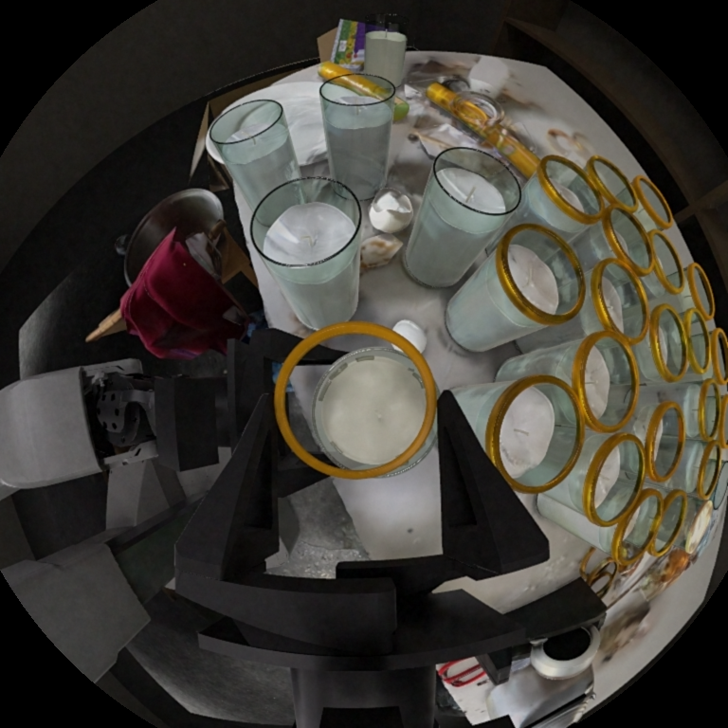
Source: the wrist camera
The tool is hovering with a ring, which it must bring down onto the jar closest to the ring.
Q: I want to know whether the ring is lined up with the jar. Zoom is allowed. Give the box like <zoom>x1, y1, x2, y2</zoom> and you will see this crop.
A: <zoom>210, 200, 530, 520</zoom>
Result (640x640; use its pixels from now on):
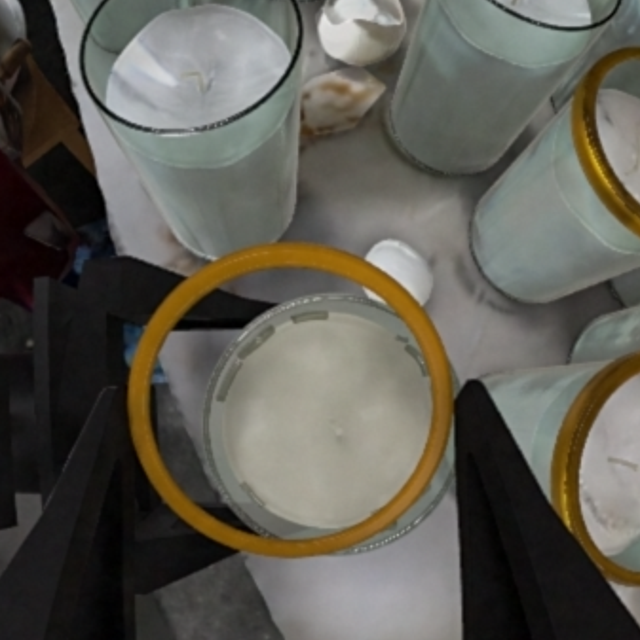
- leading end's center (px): (290, 403)
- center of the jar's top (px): (336, 426)
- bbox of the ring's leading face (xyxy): [134, 241, 447, 545]
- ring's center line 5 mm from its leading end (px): (290, 409)
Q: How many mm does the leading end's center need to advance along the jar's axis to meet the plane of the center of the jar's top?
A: Unclear from nearly end-on: probably 3 to 19 mm. A side view would settle it.
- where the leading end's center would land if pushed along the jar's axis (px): (291, 402)
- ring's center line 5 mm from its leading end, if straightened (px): (290, 404)
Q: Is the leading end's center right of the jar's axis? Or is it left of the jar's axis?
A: left
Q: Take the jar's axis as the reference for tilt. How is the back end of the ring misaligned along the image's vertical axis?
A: Tilted down
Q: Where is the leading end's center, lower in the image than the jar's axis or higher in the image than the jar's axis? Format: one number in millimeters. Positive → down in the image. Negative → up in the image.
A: -6.3
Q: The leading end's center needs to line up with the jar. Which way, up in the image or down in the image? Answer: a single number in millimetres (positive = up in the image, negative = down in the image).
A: -6.3
